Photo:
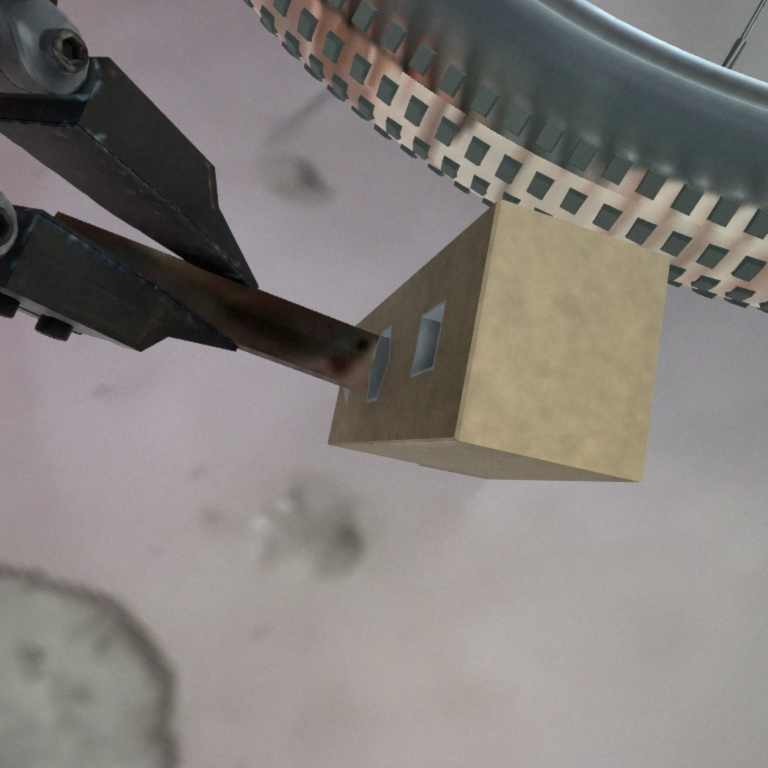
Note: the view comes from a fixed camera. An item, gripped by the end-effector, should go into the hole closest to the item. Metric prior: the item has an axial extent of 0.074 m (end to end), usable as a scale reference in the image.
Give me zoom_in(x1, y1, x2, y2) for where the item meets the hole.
zoom_in(150, 240, 450, 540)
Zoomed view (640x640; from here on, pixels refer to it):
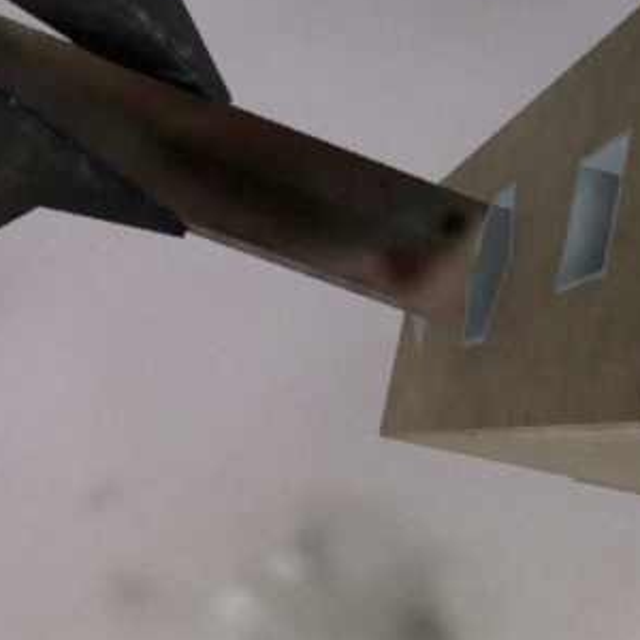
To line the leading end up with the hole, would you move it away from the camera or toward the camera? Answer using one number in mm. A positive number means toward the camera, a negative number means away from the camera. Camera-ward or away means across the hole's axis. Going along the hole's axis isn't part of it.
-0.1
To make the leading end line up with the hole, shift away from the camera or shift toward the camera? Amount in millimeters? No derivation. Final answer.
away, 0.1 mm
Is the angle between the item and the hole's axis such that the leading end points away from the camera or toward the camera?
toward
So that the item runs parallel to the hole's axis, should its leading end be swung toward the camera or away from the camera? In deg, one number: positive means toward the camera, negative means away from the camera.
-3
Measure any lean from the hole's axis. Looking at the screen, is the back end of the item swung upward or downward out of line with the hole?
upward
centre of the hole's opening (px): (488, 267)
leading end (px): (465, 265)
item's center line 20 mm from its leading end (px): (293, 207)
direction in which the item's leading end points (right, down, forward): [0.93, 0.31, 0.19]
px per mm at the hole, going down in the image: 8.9
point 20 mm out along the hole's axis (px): (315, 223)
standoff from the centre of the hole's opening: 2.6 mm
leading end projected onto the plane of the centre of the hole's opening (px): (487, 271)
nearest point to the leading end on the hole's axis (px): (466, 261)
